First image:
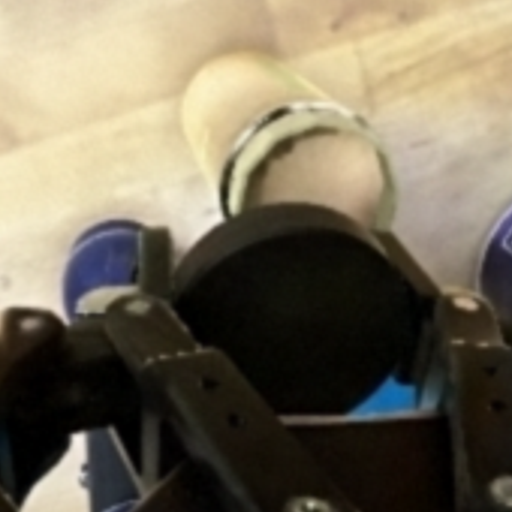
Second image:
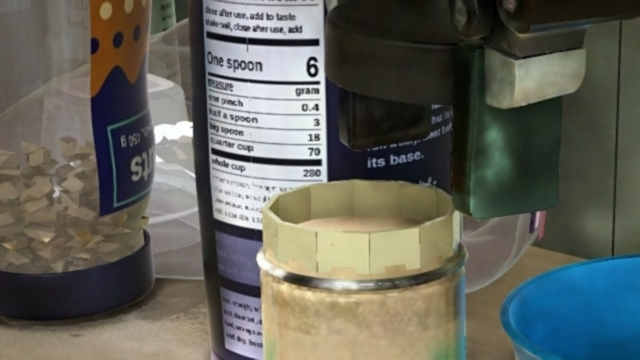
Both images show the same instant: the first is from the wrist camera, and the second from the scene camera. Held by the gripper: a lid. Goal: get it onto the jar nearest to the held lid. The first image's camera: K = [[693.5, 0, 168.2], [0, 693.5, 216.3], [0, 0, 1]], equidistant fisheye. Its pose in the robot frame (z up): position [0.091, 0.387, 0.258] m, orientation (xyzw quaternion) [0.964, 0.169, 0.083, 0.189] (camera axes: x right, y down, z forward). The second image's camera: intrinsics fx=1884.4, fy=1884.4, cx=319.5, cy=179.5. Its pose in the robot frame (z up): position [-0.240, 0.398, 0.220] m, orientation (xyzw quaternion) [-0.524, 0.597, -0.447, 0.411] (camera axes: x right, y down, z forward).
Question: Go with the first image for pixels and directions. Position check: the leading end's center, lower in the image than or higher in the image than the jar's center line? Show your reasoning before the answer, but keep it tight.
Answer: Leading end at [282, 308], jar at [320, 204]
Gap along the axis ≈ 31.5 mm
Pushed straight on, it lands at [252, 245]
Its miss has a component of 39.3 px down in the image
Scale that way ≈ 3.63 px/mm
Offset = 39.3 / 3.63 = 10.8 mm
Final answer: Lower
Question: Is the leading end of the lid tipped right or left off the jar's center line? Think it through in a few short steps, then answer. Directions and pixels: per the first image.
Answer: Leading end at [282, 308]
10 mm back along its center line: [290, 334]
If it were straight, that would be at [293, 333]
The difference has a component of 3.6 px left
At about 4.77 px/mm, that's 3.6 / 4.77 = 0.8 mm
Its rear end leans asin(0.8 / 10) = 5° that way, so its leading end points right
Final answer: Right
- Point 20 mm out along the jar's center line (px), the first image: [345, 237]
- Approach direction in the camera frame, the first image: [-0.10, -0.39, 0.92]
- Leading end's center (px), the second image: [440, 75]
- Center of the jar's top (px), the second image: [360, 205]
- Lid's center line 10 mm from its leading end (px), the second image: [442, 30]
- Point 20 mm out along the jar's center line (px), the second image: [359, 118]
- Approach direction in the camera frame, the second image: [0.02, 0.96, 0.26]
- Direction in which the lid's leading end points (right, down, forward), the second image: [-0.02, 0.95, 0.32]
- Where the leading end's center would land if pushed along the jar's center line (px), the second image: [441, 216]
